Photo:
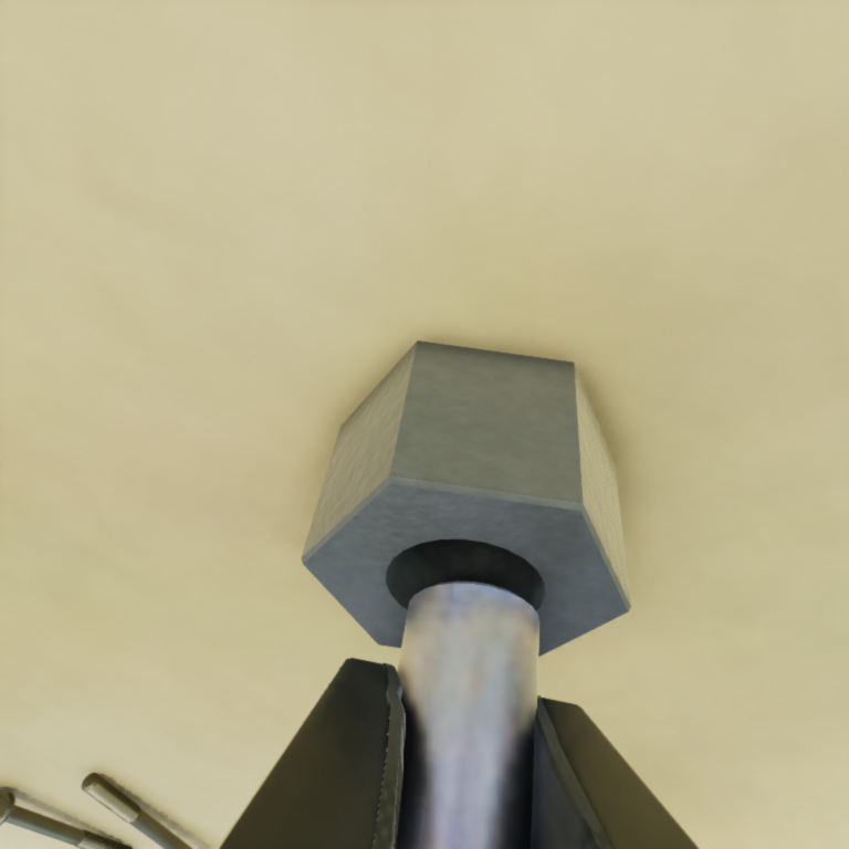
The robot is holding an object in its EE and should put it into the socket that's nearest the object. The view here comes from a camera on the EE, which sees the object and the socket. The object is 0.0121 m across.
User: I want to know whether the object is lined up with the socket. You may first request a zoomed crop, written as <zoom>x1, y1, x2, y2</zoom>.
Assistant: <zoom>280, 429, 700, 849</zoom>
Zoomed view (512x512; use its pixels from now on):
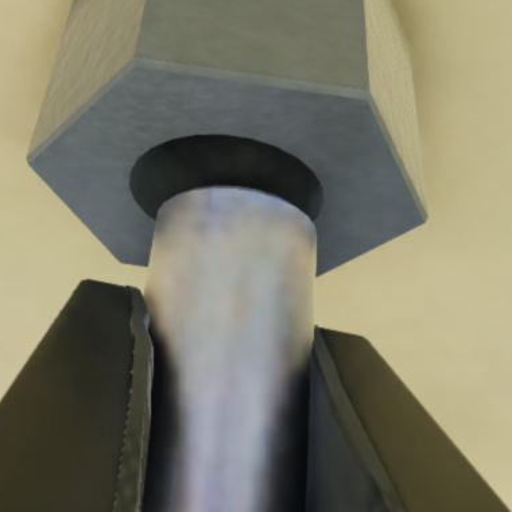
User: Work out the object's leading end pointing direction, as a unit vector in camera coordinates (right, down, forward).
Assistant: [0.14, -0.74, 0.66]
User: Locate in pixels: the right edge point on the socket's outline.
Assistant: (324, 203)
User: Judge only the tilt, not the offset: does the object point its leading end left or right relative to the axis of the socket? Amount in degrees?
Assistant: Right, 1°
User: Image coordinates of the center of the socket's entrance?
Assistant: (225, 193)
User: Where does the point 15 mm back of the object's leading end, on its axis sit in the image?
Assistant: (215, 436)
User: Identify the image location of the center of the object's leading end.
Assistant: (236, 220)
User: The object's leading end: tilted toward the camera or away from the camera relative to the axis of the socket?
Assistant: Toward
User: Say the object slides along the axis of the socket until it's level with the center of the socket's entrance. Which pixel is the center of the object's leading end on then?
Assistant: (238, 195)
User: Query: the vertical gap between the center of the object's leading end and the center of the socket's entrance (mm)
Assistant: 2 mm
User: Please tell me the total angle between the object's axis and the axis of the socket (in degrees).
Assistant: 5°
